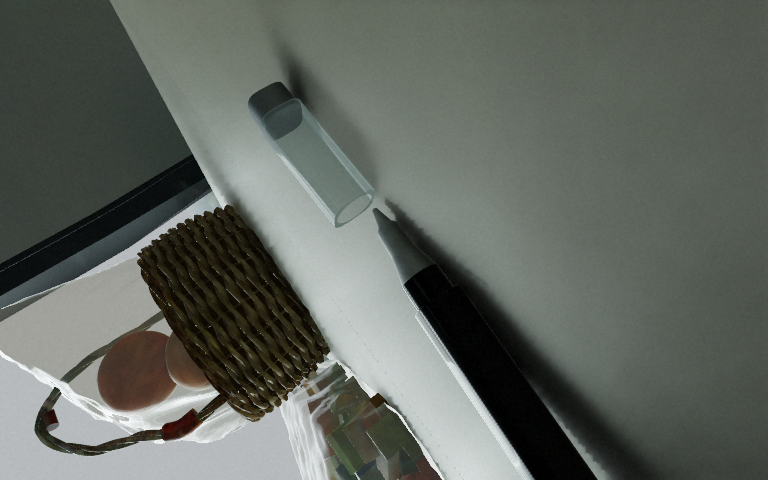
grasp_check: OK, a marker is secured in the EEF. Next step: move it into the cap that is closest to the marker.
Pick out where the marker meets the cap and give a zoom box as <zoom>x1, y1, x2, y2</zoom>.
<zoom>320, 160, 510, 350</zoom>
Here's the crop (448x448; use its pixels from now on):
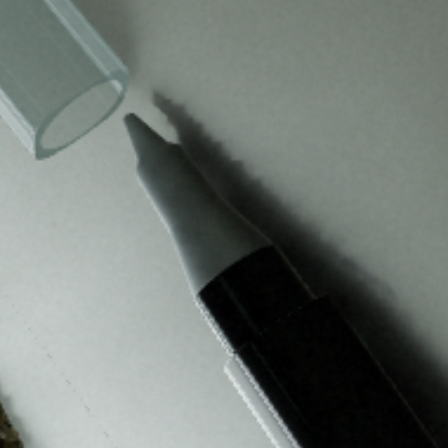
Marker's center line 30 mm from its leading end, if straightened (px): x=345, y=379
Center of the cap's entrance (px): x=81, y=115
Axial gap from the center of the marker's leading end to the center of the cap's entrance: 1.9 mm
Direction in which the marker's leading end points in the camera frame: [-0.54, -0.80, 0.27]
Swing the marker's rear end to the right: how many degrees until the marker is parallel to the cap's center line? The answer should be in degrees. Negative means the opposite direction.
+5
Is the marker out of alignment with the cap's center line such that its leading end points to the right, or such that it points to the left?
Right
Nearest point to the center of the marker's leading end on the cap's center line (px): x=94, y=130
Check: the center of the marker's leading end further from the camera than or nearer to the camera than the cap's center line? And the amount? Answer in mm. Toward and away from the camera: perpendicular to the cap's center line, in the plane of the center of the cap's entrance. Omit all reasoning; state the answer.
Further, 2.0 mm
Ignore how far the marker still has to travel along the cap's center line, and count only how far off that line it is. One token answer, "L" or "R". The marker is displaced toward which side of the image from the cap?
R
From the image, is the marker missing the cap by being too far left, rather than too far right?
No
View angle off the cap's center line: 71°
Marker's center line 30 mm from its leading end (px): x=320, y=397
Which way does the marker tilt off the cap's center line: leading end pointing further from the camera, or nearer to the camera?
Further
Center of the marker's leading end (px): x=126, y=113
